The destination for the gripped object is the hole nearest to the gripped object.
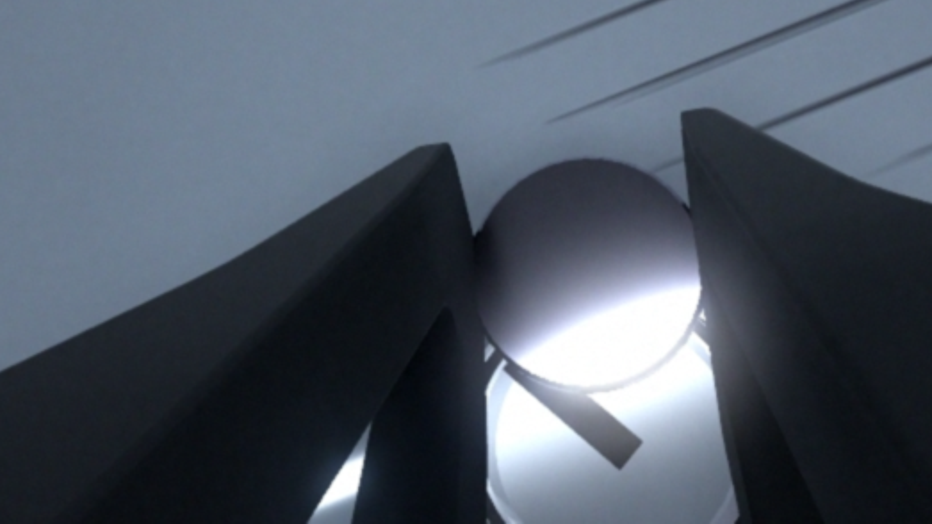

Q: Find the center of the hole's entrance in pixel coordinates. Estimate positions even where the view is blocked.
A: [609, 434]
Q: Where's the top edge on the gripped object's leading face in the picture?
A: [588, 165]
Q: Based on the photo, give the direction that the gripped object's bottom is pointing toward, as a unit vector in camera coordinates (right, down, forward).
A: [0.11, 0.28, 0.95]
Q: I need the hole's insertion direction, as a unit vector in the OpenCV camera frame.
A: [0.11, 0.28, 0.95]
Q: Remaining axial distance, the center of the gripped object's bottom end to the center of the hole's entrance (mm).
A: Can't tell exactly from nearly end-on: roughly 0 to 10 mm. A look from the side would settle it.
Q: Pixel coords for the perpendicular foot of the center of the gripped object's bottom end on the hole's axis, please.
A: [604, 428]
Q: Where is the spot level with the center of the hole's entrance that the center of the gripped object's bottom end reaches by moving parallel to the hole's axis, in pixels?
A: [594, 290]
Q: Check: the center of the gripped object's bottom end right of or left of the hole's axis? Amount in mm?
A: left, 1.1 mm
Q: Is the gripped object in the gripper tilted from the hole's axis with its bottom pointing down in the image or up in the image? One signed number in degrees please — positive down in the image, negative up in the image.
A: 0
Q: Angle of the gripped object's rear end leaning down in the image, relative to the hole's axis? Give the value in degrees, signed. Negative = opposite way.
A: 0
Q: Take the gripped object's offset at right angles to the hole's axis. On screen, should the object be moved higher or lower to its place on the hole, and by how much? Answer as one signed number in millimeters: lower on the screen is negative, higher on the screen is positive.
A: -12.7 mm
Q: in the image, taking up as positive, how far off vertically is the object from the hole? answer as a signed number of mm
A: +12.7 mm
